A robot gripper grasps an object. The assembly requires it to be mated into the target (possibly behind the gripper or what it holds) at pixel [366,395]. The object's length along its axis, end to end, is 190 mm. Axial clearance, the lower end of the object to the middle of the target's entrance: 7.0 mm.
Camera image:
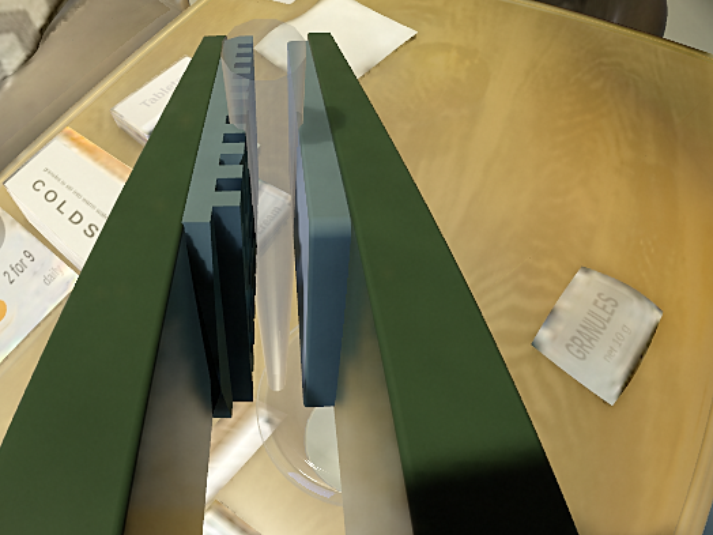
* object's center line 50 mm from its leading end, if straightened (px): (254, 333)
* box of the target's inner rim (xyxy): [287, 324, 446, 472]

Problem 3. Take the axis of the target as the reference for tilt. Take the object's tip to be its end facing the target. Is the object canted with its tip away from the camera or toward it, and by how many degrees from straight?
Tip away from the camera, 12°
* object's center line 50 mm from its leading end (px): (275, 360)
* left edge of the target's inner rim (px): (287, 414)

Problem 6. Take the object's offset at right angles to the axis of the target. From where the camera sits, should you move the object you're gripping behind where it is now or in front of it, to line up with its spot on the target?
In front
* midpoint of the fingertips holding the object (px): (269, 110)

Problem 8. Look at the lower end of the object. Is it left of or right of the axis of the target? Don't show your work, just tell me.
left

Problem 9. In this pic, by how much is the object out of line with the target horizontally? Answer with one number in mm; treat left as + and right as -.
+33.9 mm
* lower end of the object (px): (276, 382)
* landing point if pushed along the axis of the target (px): (279, 387)
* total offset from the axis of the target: 36.0 mm
